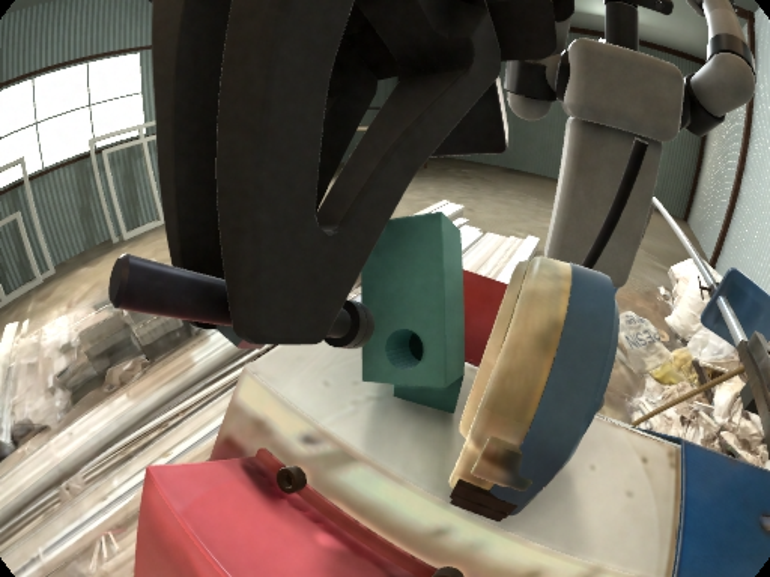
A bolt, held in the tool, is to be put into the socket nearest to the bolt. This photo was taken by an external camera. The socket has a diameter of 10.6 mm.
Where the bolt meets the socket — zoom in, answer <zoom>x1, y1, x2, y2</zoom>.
<zoom>290, 230, 450, 390</zoom>
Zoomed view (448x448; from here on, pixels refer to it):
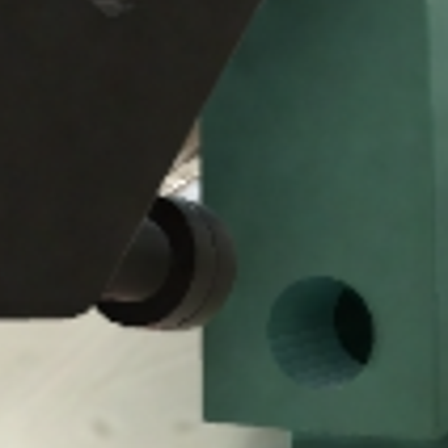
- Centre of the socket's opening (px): (319, 333)
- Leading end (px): (180, 266)
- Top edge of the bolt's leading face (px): (176, 201)
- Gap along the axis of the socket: 18.6 mm
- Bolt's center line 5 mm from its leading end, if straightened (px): (142, 267)
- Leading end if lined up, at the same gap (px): (218, 354)
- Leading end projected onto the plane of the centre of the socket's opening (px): (287, 263)

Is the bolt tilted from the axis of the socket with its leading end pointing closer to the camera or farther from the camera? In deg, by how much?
Farther, 1°

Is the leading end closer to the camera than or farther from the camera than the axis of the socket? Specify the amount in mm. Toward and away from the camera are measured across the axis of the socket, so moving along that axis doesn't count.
Farther, 2.4 mm

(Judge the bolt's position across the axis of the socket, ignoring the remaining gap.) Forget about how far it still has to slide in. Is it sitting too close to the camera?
No
